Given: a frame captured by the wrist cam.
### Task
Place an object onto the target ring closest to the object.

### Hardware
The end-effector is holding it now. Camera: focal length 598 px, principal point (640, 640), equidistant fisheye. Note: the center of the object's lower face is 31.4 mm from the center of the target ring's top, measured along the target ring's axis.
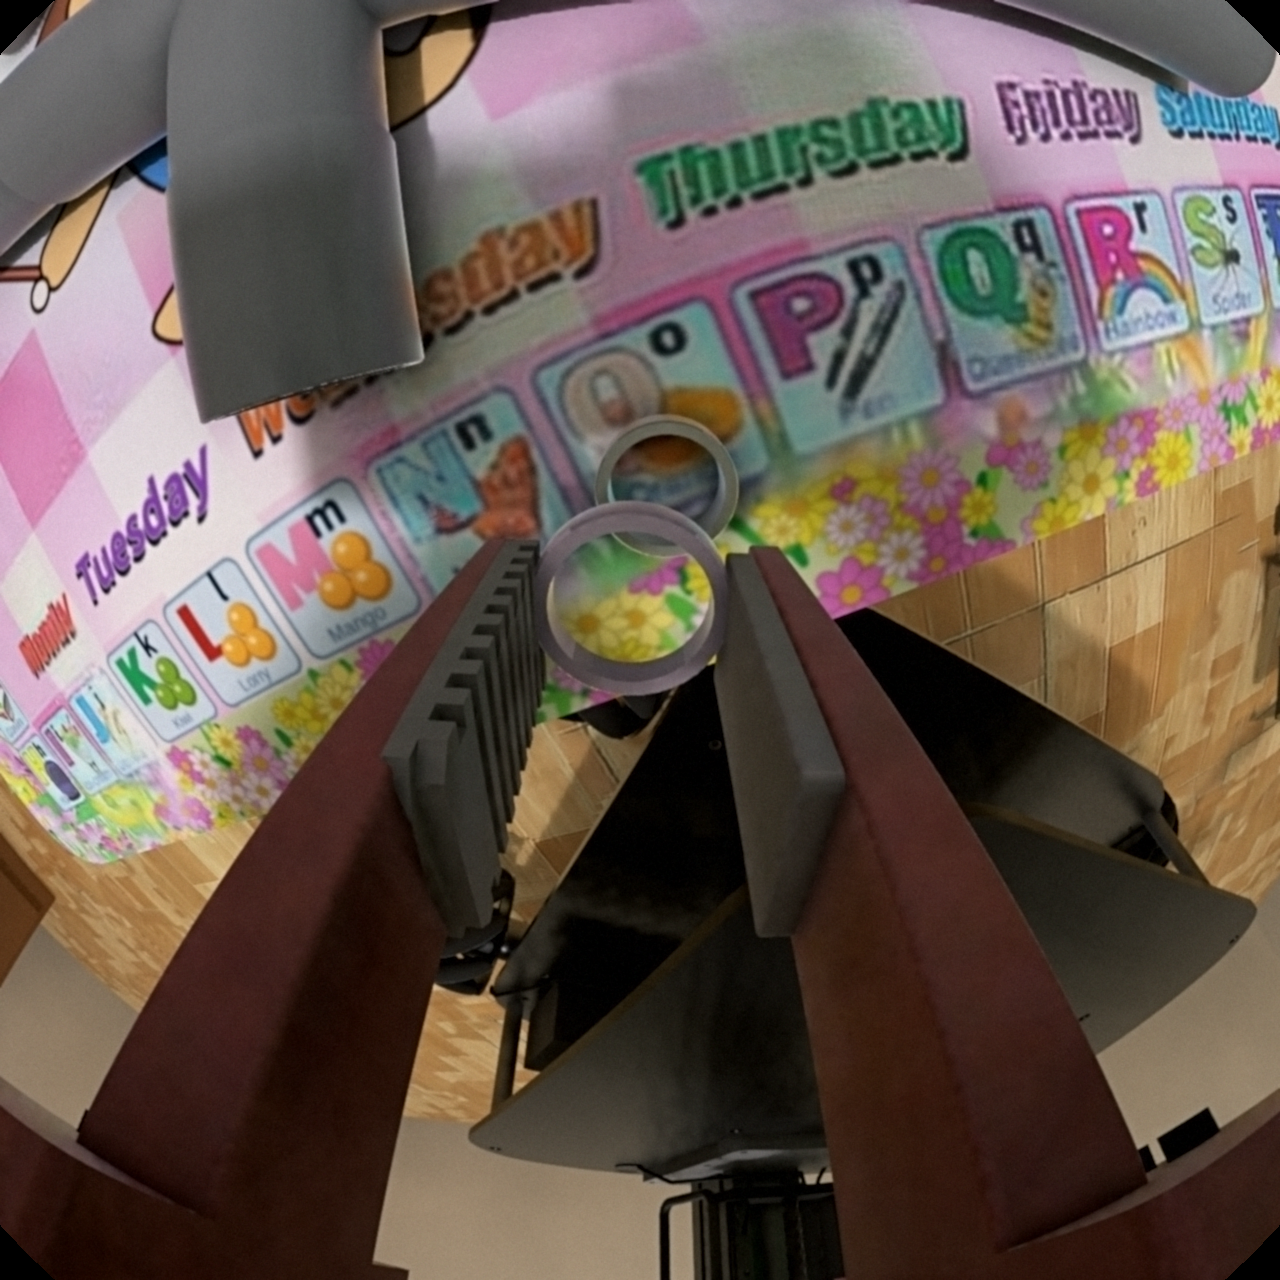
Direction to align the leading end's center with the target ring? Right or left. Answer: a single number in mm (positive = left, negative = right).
-5.8
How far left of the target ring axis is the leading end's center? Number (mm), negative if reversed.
5.8
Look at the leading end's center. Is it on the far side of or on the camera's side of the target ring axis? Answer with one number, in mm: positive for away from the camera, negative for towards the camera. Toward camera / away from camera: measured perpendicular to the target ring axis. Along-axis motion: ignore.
4.4
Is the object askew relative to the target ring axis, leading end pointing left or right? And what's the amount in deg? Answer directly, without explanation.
Right, 0.2°
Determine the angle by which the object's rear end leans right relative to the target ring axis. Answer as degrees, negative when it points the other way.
-0.2
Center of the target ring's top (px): (666, 491)
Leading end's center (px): (631, 594)
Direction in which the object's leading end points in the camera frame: [0.01, -0.48, 0.88]
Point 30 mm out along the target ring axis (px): (676, 554)
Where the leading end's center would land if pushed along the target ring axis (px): (634, 517)
